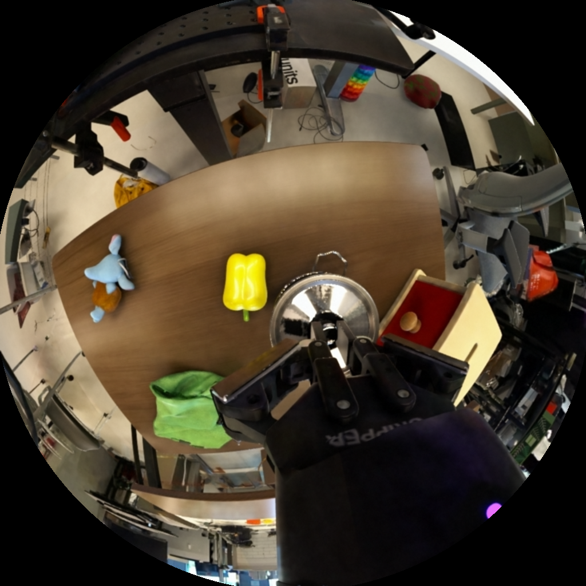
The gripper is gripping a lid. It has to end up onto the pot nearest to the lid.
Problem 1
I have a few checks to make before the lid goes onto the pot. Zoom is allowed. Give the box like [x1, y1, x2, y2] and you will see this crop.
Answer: [220, 190, 410, 380]
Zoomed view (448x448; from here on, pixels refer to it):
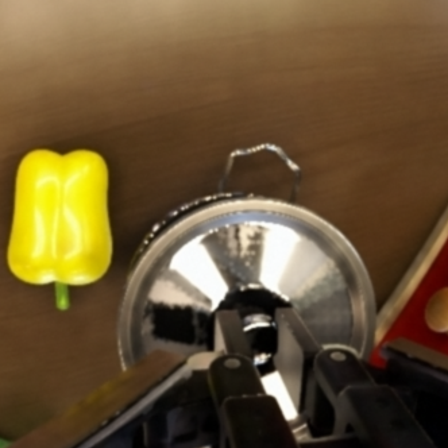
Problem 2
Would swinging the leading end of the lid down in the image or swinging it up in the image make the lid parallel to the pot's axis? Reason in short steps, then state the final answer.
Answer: Leading end at (251, 331)
10 mm back along its center line: (256, 338)
If it were straight, that would be at (259, 343)
The difference has a component of 4.8 px up in the image
At about 2.54 px/mm, that's 4.8 / 2.54 = 1.9 mm
Its rear end leans asin(1.9 / 10) = 11° that way, so its leading end points down in the image
Final answer: up
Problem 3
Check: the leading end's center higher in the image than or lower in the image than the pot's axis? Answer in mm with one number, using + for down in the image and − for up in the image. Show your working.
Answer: Leading end at (251, 331), pot at (232, 301)
Gap along the axis ≈ 43.9 mm
Pushed straight on, it lands at (222, 290)
Its miss has a component of 11.8 px up in the image
Scale that way ≈ 2.05 px/mm
Offset = 11.8 / 2.05 = 5.8 mm
Final answer: -5.8
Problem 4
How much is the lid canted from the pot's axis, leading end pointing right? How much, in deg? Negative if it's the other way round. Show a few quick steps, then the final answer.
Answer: Leading end at (251, 331)
10 mm back along its center line: (256, 338)
If it were straight, that would be at (259, 343)
The difference has a component of 3.4 px left
At about 2.72 px/mm, that's 3.4 / 2.72 = 1.2 mm
Its rear end leans asin(1.2 / 10) = 7° that way, so its leading end points right
Final answer: +7
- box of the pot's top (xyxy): [122, 192, 331, 394]
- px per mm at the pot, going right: 2.1
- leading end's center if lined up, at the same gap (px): (262, 344)
